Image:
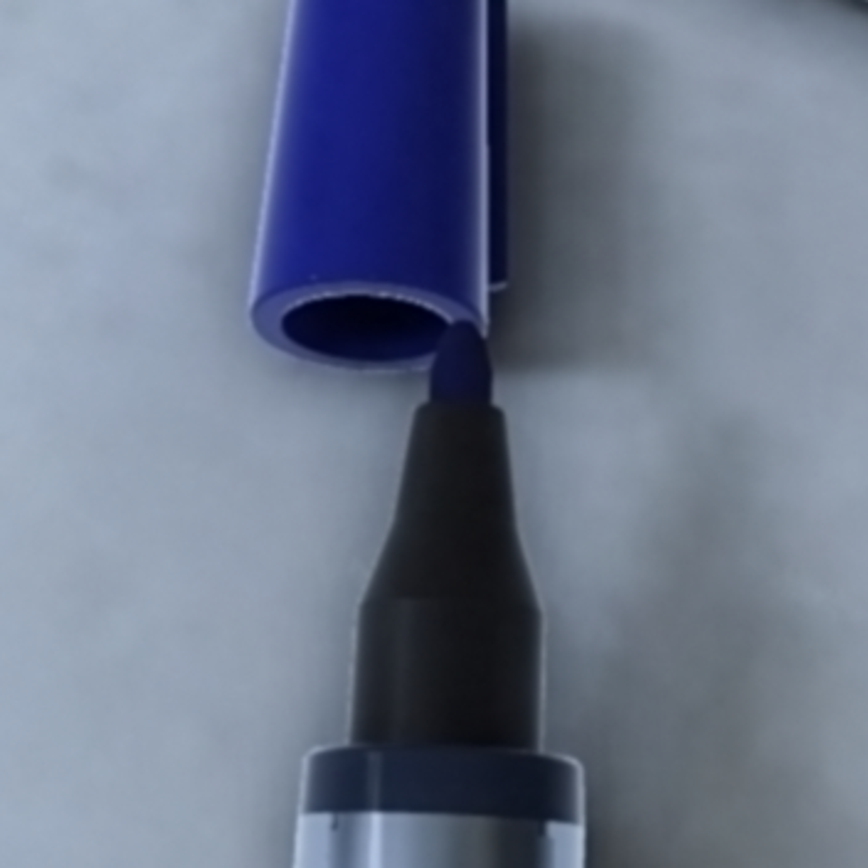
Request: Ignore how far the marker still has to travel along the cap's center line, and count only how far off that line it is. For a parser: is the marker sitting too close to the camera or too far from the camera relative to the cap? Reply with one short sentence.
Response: It is too close to the camera.
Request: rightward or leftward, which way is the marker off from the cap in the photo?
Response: rightward
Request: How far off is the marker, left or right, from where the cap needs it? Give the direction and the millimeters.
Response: 7.2 mm right
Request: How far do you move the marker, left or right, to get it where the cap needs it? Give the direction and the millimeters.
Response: 7.2 mm left
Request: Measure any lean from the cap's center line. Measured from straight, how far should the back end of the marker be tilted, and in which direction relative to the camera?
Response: 5°, toward the camera
